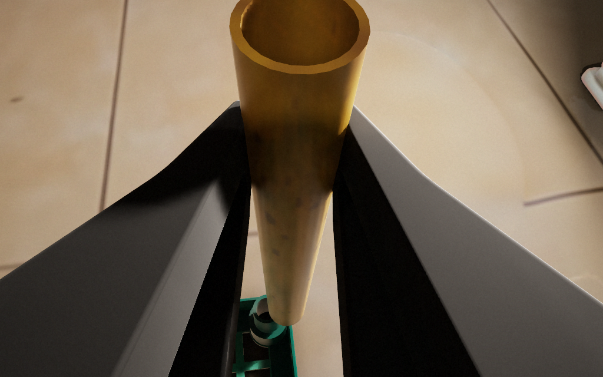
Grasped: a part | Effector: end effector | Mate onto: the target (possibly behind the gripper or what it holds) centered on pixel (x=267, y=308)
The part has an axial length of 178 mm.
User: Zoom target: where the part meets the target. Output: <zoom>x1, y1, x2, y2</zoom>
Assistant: <zoom>260, 250, 370, 360</zoom>
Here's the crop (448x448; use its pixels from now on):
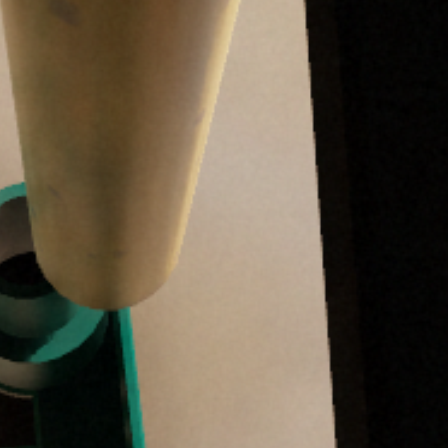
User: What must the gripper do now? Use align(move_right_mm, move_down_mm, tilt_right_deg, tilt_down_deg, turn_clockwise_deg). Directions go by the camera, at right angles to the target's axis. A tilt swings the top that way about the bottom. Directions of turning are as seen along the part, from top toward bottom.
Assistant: align(-10.7, -0.3, 0, -3, 0)
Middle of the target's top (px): (27, 239)
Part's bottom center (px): (107, 233)
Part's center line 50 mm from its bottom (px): (113, 127)
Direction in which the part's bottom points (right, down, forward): [-0.04, 0.49, 0.87]
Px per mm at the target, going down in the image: 7.5
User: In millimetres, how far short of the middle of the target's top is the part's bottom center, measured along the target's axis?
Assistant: Unclear when looking along the axis: roughly 0 to 16 mm. A look from the side would help.
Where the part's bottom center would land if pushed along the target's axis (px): (107, 242)
